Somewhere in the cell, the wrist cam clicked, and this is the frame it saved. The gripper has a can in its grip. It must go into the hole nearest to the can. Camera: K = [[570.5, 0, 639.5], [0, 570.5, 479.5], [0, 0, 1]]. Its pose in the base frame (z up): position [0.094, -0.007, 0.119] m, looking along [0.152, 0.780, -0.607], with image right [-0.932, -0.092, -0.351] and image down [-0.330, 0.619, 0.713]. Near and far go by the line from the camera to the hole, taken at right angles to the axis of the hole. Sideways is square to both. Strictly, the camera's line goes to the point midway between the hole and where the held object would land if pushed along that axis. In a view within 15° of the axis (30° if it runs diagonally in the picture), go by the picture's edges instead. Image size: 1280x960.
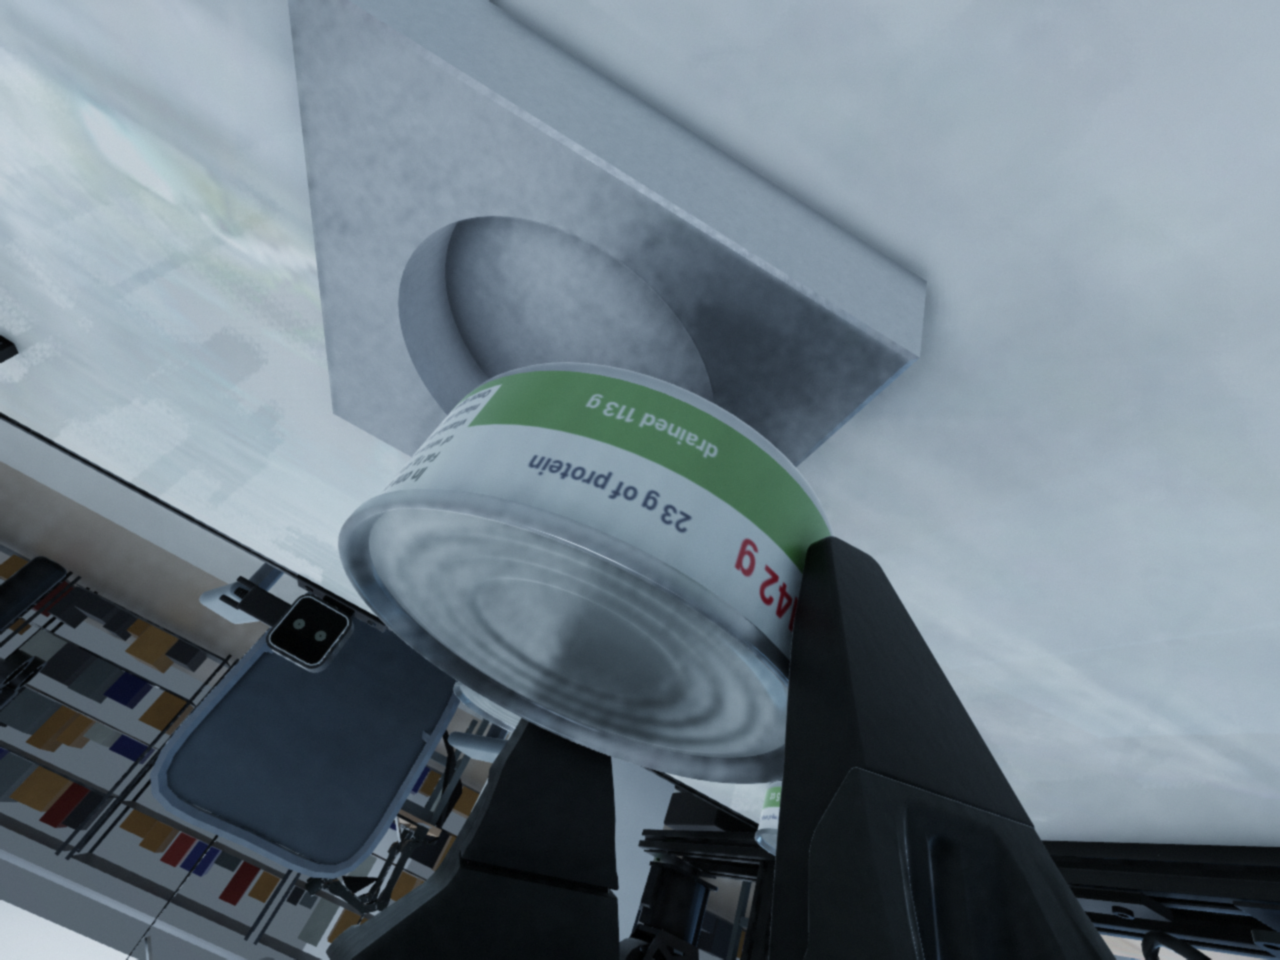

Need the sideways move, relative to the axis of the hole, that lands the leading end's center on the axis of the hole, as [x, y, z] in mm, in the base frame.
[34.0, 1.5, 0.0]
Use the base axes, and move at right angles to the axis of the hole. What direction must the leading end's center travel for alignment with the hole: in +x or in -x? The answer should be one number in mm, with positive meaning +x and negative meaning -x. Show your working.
Move right ≈ -31.8 mm, along [-0.95, 0.32, 0.00]
Move away from the camera ≈ 12.3 mm, along [0.32, 0.95, 0.00]
x: -31.8 × -0.95 + 12.3 × 0.32 = 34.1 mm
Final answer: 34.1
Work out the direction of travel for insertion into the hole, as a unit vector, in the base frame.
[0.00, 0.00, -1.00]
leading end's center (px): (633, 519)
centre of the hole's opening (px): (550, 387)
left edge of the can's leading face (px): (464, 418)
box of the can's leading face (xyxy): [462, 358, 834, 626]
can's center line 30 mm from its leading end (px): (574, 645)
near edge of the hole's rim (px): (608, 253)
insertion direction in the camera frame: [0.35, -0.71, 0.61]
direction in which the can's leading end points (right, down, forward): [0.35, -0.71, 0.61]
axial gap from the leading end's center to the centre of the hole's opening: 29.8 mm
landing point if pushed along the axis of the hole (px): (678, 426)
